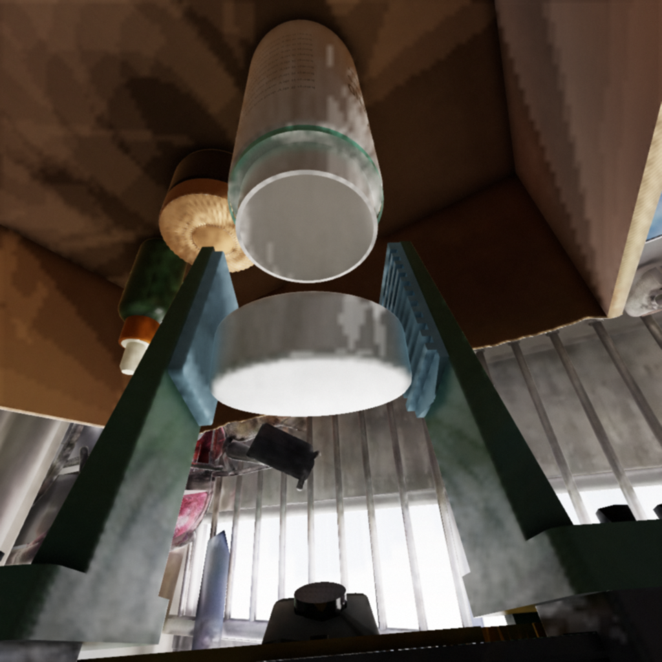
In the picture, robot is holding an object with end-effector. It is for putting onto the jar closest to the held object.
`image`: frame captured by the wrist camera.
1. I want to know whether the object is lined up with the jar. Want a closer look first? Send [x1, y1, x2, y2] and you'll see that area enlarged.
[140, 110, 470, 440]
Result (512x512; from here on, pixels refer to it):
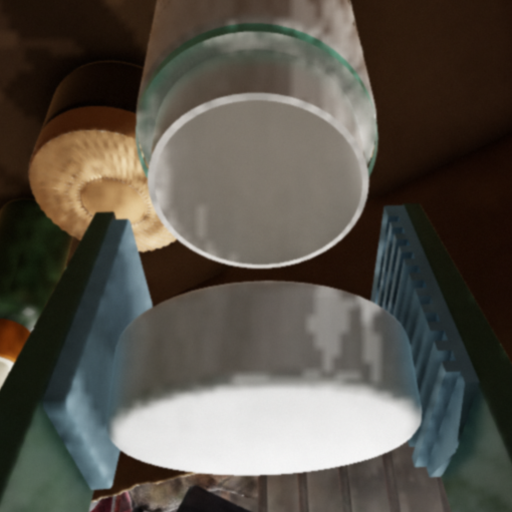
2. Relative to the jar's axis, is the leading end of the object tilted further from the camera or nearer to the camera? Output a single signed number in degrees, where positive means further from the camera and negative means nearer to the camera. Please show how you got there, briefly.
If it were straight, the object would be seen about 60° from end-on
It's seen about 64° from end-on
Its tail end leans 64 - 60 = 4° further from the camera, so its leading end points nearer to the camera
Final answer: -4
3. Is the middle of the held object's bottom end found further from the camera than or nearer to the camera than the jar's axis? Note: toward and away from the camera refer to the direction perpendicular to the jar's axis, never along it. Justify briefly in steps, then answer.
Leading end at (265, 357), jar at (260, 196)
Gap along the axis ≈ 31.6 mm
Pushed straight on, it lands at (262, 229)
Its miss has a component of 32.9 px further from the camera
Scale that way ≈ 3.66 px/mm
Offset = 32.9 / 3.66 = 9.0 mm
Final answer: further
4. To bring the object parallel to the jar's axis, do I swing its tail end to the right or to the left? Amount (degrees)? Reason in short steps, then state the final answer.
Leading end at (265, 357)
10 mm back along its center line: (266, 410)
If it were straight, that would be at (266, 408)
The difference has a component of 0.1 px to the right
At about 5.92 px/mm, that's 0.1 / 5.92 = 0.0 mm
Its tail end leans asin(0.0 / 10) = 0° that way
Final answer: 0°
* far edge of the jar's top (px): (262, 268)
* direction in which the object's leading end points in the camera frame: [-0.05, -0.89, 0.46]
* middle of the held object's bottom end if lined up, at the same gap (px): (263, 329)
